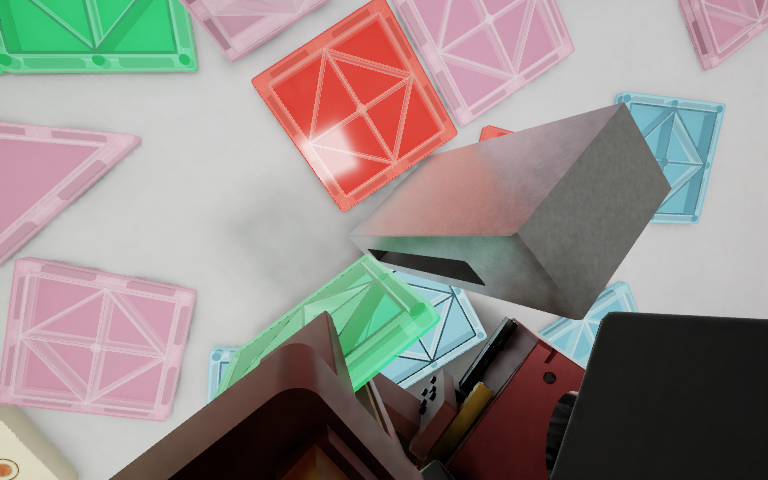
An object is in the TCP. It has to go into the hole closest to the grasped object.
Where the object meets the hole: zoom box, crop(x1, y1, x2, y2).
crop(320, 180, 580, 440)
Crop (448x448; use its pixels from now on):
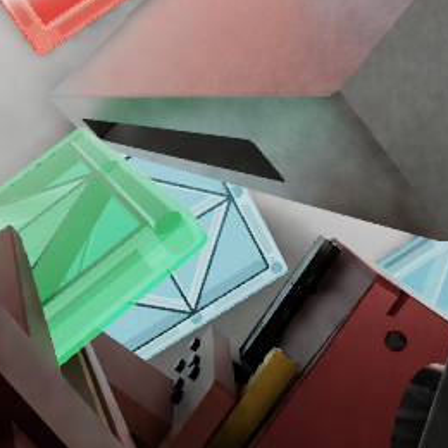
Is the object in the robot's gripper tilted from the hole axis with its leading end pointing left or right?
right
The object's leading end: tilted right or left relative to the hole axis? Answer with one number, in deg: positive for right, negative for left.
9.7
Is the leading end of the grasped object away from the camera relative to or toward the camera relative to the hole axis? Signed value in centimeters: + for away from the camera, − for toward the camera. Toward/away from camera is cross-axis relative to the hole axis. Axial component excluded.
0.6
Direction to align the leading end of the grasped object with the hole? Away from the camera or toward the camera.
toward
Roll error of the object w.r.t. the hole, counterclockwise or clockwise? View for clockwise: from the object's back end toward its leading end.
clockwise
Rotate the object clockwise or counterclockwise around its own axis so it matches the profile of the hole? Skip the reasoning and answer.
counterclockwise
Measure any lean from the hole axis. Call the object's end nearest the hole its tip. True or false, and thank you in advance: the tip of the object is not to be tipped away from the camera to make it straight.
False
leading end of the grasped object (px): (127, 164)
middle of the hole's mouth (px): (149, 139)
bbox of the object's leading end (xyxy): [82, 125, 212, 239]
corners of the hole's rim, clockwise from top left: (80, 117), (250, 139), (288, 183), (100, 140)
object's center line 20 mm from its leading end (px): (50, 223)
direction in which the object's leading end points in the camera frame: [0.79, -0.59, 0.14]
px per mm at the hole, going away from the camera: 1.2
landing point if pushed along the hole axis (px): (145, 145)
